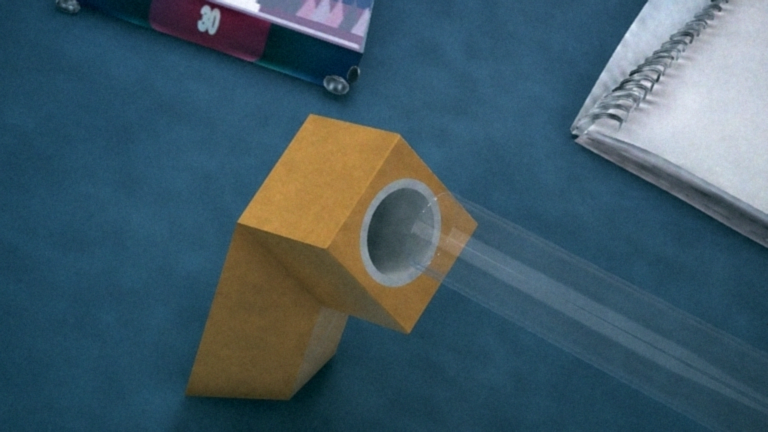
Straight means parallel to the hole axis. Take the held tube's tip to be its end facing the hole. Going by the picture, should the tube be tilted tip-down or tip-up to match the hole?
tip-down
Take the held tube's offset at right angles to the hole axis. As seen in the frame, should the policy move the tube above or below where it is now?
Below
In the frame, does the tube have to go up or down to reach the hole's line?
It has to go down in the frame.
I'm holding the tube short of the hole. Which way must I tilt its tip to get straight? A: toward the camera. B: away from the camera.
B
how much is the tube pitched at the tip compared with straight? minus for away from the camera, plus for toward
+17°
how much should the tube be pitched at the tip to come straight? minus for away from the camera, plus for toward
-17°
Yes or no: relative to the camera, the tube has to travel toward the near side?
Yes
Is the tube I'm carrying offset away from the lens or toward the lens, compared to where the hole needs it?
It's offset away from the lens.
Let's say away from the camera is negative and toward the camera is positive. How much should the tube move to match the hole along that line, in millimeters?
+3 mm
